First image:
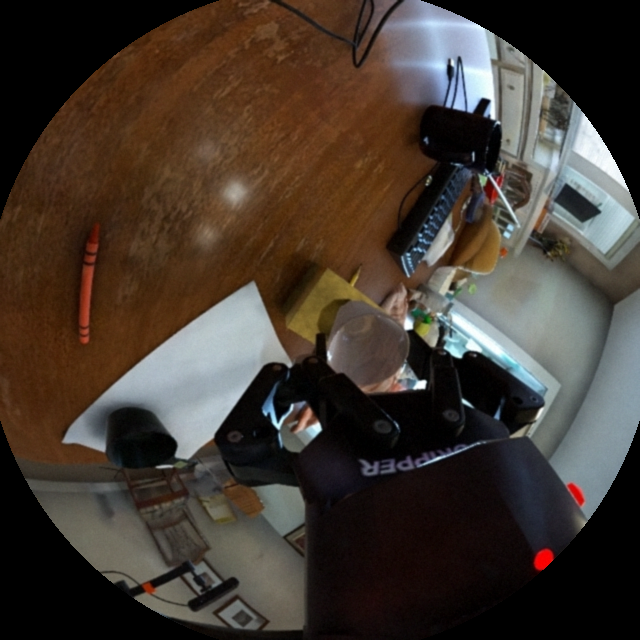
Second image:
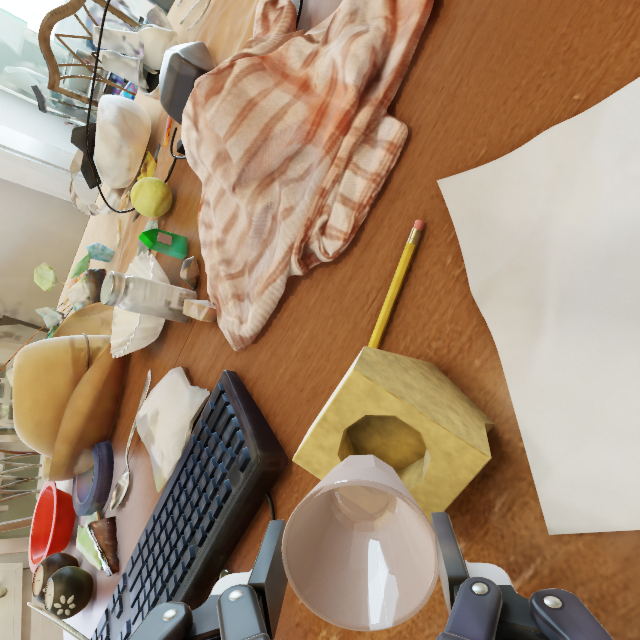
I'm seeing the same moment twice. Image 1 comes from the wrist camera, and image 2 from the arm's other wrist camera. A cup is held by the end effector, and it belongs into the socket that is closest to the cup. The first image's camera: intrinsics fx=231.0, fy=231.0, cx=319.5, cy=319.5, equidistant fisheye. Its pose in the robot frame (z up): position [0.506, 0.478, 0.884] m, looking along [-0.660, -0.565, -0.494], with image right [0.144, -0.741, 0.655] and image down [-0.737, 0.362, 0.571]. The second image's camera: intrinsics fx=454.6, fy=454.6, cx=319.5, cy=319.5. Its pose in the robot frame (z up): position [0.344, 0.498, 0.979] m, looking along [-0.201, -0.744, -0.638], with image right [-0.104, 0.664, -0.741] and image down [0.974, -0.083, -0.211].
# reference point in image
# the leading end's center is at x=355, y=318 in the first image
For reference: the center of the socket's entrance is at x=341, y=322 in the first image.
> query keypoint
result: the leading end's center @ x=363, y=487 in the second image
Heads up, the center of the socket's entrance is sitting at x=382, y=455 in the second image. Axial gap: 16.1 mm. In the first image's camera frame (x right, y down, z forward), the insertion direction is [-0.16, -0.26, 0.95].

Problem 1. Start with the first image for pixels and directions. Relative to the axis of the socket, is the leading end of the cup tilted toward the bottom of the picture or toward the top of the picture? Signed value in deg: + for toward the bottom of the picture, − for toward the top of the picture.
-9
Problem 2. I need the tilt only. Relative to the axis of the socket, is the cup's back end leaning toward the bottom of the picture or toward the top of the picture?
Down
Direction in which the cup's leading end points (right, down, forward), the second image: [0.12, -0.08, 0.99]
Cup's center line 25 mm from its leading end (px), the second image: x=362, y=513
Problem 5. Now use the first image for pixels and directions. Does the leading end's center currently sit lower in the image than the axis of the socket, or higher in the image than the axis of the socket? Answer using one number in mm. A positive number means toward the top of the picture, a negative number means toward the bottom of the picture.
8.5
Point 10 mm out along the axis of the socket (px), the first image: x=344, y=325
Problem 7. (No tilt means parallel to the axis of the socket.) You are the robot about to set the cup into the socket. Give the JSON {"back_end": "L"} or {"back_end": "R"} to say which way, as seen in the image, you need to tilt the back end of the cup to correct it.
{"back_end": "R"}
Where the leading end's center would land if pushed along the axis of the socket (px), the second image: x=368, y=469
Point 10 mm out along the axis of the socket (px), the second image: x=380, y=466
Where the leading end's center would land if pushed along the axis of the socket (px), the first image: x=350, y=313
